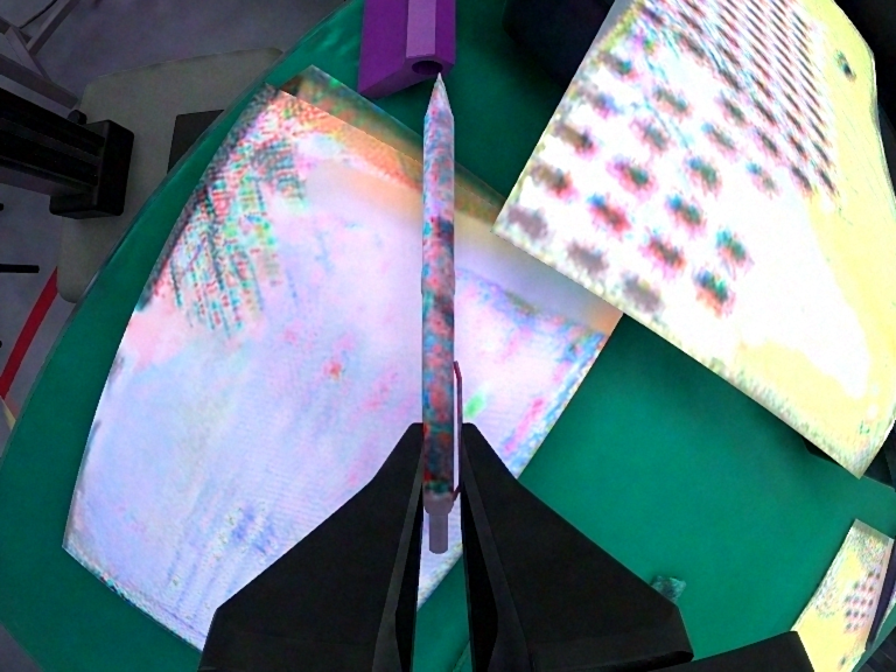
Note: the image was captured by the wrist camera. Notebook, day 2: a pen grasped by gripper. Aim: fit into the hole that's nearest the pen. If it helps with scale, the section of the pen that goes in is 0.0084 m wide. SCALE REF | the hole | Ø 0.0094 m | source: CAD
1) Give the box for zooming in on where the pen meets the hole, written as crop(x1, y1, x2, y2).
crop(360, 50, 510, 200)
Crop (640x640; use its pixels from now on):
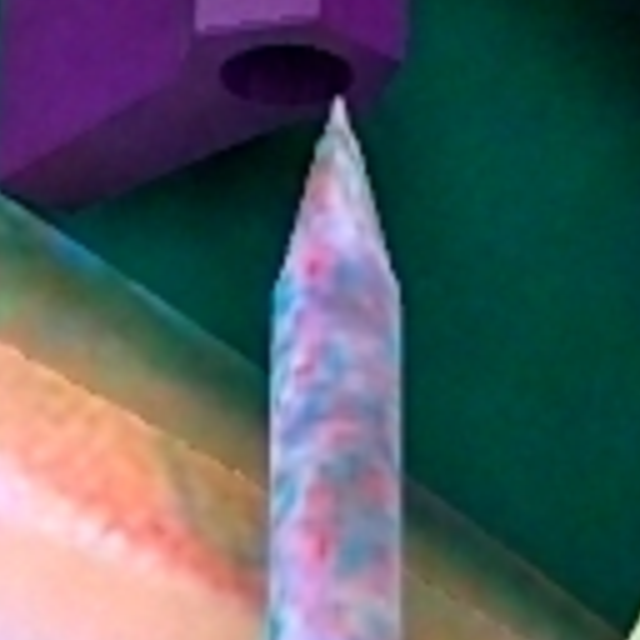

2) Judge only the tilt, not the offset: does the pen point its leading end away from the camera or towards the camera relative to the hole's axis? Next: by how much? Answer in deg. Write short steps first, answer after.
If it were straight, the pen would be seen about 62° from end-on
It's seen about 56° from end-on
Its tail end leans 62 - 56 = 6° towards the camera, so its leading end points away from the camera
Answer: away, 6°

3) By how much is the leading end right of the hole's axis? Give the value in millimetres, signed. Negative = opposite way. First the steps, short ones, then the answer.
Leading end at (338, 100), hole at (286, 75)
Gap along the axis ≈ 2.6 mm
Pushed straight in, it lands at (339, 69)
Its miss has a component of 52.3 px right
Scale that way ≈ 14.38 px/mm
Offset = 52.3 / 14.38 = 3.6 mm
Answer: 3.6

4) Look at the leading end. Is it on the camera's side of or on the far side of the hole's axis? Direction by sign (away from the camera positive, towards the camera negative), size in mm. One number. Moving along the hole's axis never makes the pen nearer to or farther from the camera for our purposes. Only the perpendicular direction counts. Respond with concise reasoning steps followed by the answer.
Leading end at (338, 100), hole at (286, 75)
Gap along the axis ≈ 2.6 mm
Pushed straight in, it lands at (339, 69)
Its miss has a component of 7.2 px towards the camera
Scale that way ≈ 6.56 px/mm
Offset = 7.2 / 6.56 = 1.1 mm
Answer: -1.1

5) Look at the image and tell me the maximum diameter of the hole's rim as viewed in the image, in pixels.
135 px

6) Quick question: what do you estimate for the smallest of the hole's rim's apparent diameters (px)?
61 px

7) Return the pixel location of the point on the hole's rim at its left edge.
(218, 75)

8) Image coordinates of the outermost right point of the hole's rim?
(354, 76)

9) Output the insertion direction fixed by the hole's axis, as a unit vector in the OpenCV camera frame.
[0.01, -1.00, -0.07]

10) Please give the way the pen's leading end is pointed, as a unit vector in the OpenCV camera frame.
[0.00, -1.00, 0.03]

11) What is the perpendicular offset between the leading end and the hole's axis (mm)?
3.8 mm
